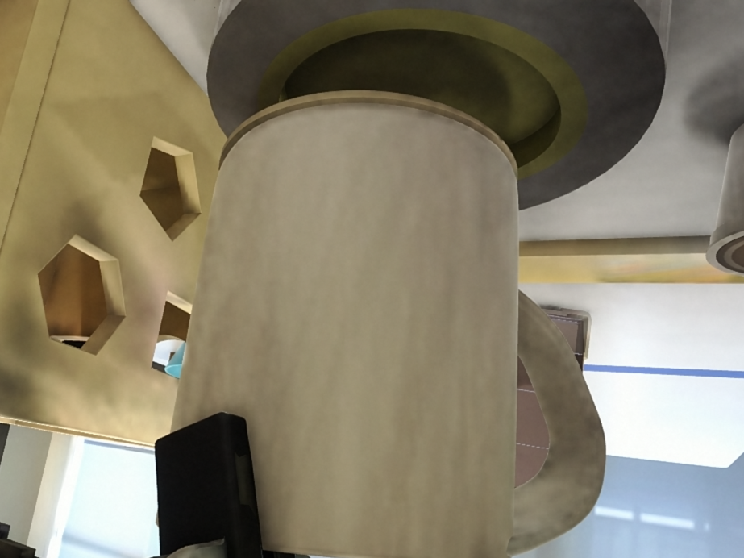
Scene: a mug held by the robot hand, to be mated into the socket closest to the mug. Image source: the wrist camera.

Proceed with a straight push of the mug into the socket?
Not yet. Swing the mug's tail end 3 degrees left, pivoting on its leading end. Shift the mug 12 mm right and 15 mm away from the camera. Then guide it straight in.
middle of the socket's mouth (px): (412, 126)
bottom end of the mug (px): (362, 182)
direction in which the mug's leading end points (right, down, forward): [0.13, -0.97, 0.19]
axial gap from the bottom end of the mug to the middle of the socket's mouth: 29 mm
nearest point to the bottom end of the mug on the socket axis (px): (398, 210)
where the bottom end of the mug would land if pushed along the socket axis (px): (377, 92)
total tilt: 4 degrees
